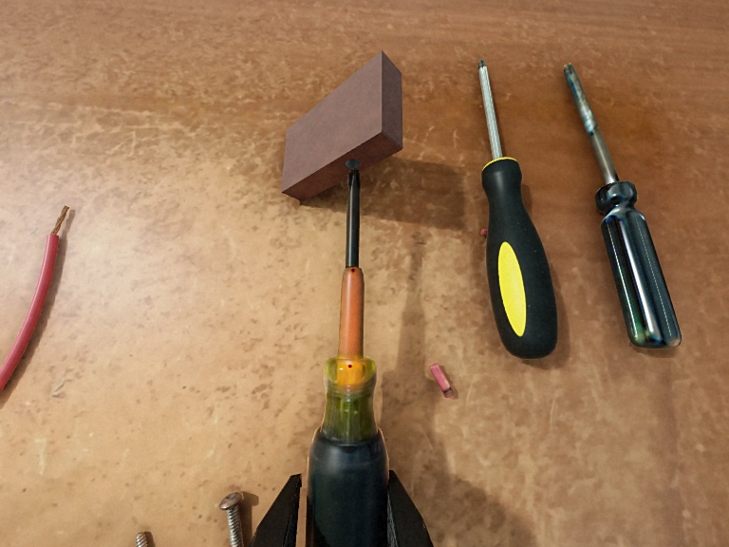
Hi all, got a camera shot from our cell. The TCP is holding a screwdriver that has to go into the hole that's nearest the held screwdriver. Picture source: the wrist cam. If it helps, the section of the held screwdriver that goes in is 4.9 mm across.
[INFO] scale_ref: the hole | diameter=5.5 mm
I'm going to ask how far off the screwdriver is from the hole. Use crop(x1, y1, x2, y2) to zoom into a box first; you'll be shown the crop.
crop(300, 130, 420, 250)
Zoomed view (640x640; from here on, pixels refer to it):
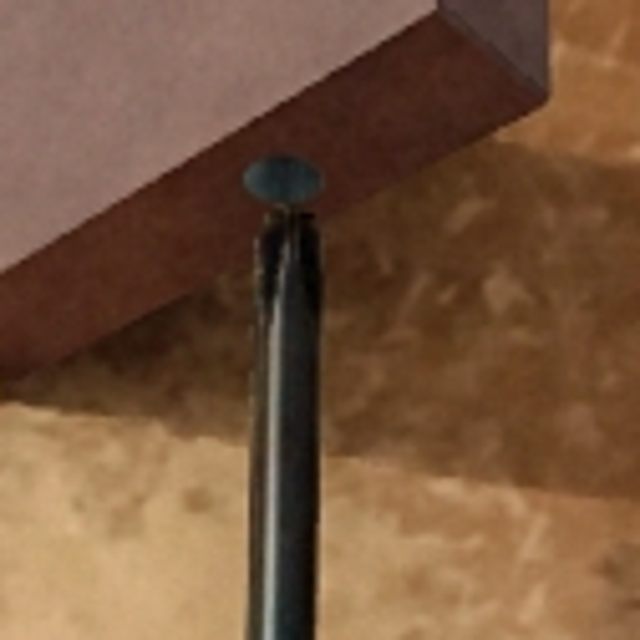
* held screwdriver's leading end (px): (291, 211)
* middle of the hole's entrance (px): (283, 180)
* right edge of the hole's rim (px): (321, 182)
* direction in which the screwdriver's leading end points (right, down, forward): [0.02, -0.99, 0.15]
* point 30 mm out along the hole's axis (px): (271, 573)
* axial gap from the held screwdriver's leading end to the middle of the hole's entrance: 4.0 mm
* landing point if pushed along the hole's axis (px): (292, 162)
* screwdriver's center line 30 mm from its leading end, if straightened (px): (279, 618)
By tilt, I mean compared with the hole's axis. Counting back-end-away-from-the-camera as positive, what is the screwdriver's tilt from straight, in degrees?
6 degrees
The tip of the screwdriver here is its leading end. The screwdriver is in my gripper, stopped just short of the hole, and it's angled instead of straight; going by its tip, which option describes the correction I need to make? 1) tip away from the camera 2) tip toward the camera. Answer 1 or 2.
1
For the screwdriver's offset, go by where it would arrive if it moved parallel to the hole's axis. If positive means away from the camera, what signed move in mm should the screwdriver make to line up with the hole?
+2.2 mm
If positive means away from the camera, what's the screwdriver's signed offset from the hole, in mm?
-2.2 mm
